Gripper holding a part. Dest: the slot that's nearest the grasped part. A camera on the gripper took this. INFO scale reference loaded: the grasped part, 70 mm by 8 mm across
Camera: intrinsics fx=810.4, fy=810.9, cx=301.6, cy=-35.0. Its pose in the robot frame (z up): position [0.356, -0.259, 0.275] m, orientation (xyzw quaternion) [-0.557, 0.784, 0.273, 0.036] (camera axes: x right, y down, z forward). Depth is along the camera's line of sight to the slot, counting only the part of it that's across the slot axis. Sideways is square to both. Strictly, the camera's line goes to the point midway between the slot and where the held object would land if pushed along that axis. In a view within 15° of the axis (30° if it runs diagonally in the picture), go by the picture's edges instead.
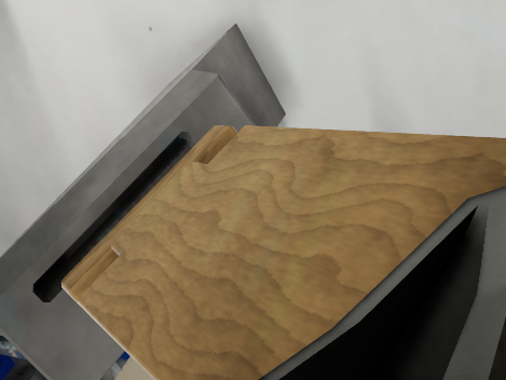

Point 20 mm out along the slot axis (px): (145, 225)
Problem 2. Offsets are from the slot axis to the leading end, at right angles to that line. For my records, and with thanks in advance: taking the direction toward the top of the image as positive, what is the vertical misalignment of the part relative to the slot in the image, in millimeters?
+6 mm
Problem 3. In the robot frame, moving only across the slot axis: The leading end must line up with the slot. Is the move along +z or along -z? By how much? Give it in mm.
5 mm +z
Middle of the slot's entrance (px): (119, 212)
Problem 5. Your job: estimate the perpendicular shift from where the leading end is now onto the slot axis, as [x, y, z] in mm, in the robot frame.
[-1.9, 2.5, 4.9]
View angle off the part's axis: 18.0°
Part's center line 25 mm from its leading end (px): (173, 215)
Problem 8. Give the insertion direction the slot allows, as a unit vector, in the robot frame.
[0.00, 0.89, -0.46]
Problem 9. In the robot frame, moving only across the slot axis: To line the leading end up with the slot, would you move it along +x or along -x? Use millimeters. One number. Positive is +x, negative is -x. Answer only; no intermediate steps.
-2
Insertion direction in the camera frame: [-0.59, 0.03, 0.80]
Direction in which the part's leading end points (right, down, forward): [-0.46, 0.15, 0.88]
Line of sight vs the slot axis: 27.7°
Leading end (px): (149, 206)
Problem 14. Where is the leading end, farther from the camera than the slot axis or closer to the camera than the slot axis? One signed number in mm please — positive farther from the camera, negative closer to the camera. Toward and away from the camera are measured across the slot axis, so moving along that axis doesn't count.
+1
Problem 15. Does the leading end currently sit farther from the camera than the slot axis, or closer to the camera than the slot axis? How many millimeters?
1 mm farther
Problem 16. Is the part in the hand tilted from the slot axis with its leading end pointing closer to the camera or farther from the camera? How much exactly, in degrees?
11.4° farther
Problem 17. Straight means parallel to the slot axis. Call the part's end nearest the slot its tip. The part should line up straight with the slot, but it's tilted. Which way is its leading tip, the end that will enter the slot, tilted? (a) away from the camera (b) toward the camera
a
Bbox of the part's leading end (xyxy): [57, 122, 230, 300]
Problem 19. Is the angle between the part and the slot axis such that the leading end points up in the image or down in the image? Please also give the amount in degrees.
1.4° down
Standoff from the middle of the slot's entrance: 14 mm
